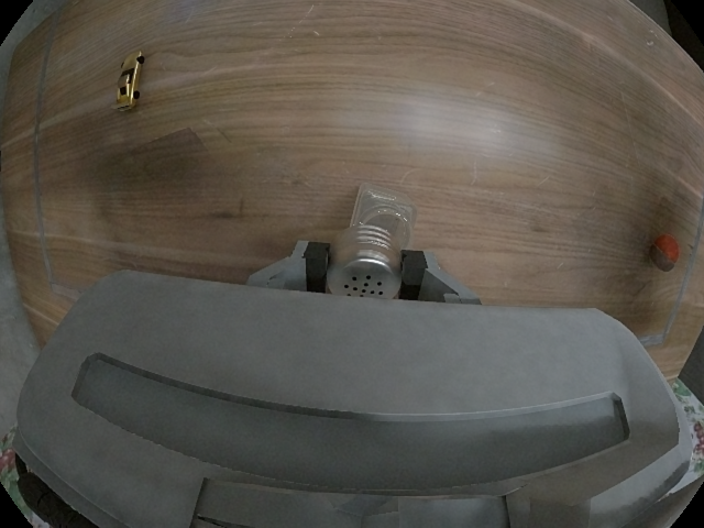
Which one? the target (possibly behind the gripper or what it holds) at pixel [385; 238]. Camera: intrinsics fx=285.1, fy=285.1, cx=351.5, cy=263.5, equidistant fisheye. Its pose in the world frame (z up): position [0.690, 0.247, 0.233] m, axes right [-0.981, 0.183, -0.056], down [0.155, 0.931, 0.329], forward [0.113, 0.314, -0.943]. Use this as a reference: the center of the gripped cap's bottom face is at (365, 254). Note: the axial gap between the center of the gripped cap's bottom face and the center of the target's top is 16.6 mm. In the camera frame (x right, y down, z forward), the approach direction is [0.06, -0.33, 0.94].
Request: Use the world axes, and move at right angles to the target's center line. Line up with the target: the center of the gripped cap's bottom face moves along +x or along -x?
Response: -x
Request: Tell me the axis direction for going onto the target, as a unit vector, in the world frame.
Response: [0.00, 0.00, -1.00]
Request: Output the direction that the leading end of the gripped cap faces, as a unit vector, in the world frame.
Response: [-0.07, -0.37, -0.93]
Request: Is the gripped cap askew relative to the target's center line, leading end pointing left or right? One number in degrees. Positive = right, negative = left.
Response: 0
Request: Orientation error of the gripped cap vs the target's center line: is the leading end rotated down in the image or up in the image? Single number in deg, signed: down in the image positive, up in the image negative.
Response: -22
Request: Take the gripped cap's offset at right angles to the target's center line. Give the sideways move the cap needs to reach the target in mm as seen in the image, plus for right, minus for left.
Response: +9.9 mm
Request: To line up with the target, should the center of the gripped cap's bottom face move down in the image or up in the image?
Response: up
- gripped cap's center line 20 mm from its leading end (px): (363, 286)
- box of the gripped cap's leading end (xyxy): [329, 224, 401, 280]
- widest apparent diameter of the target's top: 59 px
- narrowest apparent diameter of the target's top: 57 px
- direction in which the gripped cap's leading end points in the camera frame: [0.06, -0.66, 0.75]
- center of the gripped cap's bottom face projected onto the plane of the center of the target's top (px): (365, 245)
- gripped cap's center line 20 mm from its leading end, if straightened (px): (364, 270)
